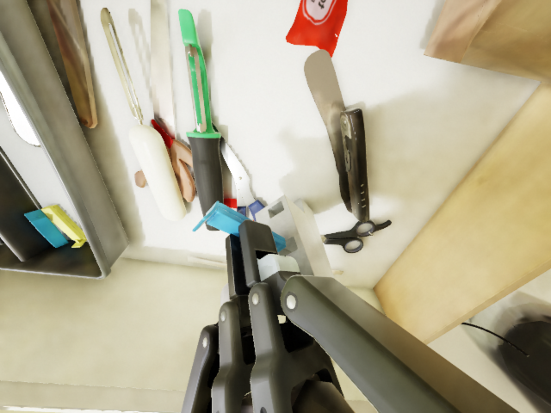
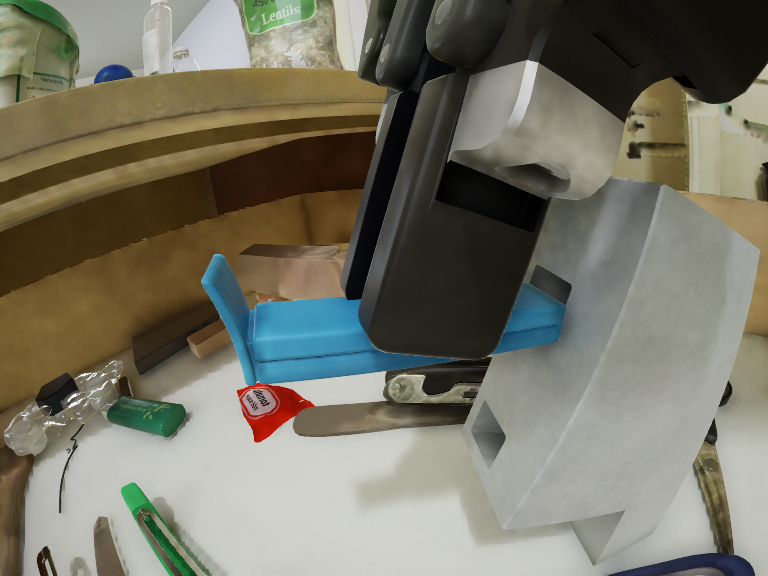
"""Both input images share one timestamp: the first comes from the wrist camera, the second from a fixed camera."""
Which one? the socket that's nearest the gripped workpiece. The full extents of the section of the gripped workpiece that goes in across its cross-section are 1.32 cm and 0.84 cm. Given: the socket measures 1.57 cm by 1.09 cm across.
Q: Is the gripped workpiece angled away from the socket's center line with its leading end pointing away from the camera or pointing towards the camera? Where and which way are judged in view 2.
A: away

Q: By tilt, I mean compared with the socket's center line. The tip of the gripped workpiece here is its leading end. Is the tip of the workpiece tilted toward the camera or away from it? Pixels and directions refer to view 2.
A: away

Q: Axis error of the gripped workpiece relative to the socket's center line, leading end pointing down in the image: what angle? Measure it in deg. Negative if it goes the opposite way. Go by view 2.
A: -14

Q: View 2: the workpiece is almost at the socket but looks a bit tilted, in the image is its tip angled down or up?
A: its tip is angled up.

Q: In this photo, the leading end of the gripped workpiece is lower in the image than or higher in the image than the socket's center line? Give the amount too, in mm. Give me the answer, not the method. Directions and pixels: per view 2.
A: 2.9 mm lower

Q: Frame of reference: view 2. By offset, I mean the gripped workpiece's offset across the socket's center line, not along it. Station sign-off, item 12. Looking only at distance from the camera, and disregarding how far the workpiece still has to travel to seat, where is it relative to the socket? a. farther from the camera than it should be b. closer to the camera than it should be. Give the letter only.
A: b

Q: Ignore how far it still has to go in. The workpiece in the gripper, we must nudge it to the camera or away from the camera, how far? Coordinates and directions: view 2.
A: Away from the camera, 3.9 mm.

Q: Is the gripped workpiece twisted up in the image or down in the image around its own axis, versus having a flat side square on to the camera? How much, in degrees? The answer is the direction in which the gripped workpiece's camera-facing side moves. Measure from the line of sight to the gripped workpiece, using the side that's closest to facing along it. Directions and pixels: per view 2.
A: 28° down
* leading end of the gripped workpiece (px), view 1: (279, 246)
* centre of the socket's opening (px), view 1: (287, 247)
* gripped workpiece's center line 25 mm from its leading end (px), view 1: (253, 233)
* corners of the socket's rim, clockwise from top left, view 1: (276, 245), (293, 236), (298, 249), (280, 258)
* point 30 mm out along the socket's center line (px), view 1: (261, 234)
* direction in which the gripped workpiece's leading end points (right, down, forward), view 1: [0.73, 0.48, 0.49]
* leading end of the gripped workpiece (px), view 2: (543, 311)
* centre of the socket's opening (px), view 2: (544, 297)
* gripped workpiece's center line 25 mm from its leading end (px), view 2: (432, 323)
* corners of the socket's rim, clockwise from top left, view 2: (536, 263), (572, 285), (553, 335), (521, 306)
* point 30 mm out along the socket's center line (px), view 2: (413, 268)
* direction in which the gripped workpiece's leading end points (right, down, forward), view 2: [0.96, -0.06, 0.28]
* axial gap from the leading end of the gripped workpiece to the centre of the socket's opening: 2.3 mm
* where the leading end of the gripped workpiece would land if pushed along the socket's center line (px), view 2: (552, 313)
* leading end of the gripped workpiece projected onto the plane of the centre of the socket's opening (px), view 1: (281, 247)

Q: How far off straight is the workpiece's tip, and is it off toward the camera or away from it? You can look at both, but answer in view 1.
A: 15°, toward the camera

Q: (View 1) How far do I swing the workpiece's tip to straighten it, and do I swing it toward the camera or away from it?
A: 15°, away from the camera
